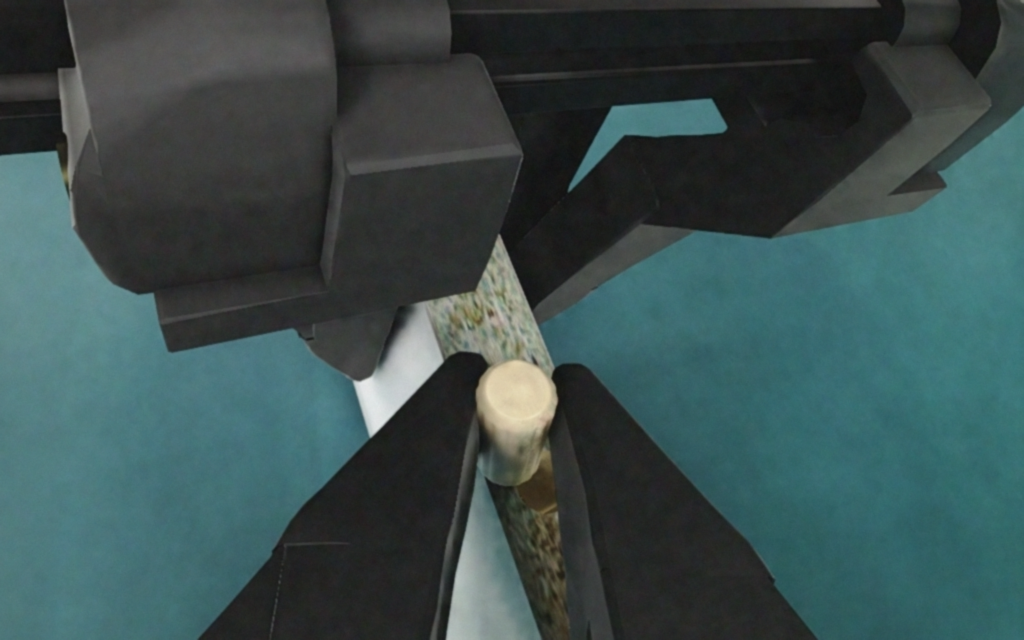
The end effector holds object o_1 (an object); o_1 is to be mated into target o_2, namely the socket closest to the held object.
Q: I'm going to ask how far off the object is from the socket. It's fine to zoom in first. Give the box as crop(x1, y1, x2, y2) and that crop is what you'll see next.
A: crop(370, 250, 700, 580)
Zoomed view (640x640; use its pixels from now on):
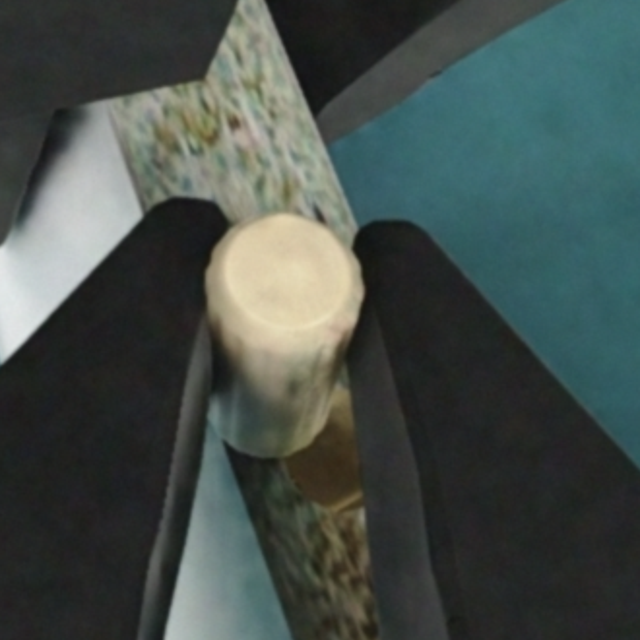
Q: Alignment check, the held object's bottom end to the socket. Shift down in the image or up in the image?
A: down
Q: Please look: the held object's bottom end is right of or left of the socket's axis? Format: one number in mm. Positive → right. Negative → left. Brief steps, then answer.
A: Leading end at [265, 405], socket at [340, 449]
Gap along the axis ≈ 3.8 mm
Pushed straight in, it lands at [247, 422]
Its miss has a component of 93.1 px left
Scale that way ≈ 14.14 px/mm
Offset = 93.1 / 14.14 = 6.6 mm
Answer: -6.6
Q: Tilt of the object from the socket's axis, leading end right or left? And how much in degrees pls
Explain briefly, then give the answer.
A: Leading end at [265, 405]
20 mm back along its center line: [281, 300]
If it were straight, that would be at [380, 295]
The difference has a component of 95.2 px left
At about 18.12 px/mm, that's 95.2 / 18.12 = 5.3 mm
Its back end leans asin(5.3 / 20) = 15° that way, so its leading end points right
Answer: 15° right
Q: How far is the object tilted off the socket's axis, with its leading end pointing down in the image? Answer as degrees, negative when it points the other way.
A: -2
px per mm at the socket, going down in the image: 14.6
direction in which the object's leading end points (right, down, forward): [-0.05, 0.44, 0.89]
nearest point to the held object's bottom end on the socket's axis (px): [361, 433]
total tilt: 15°
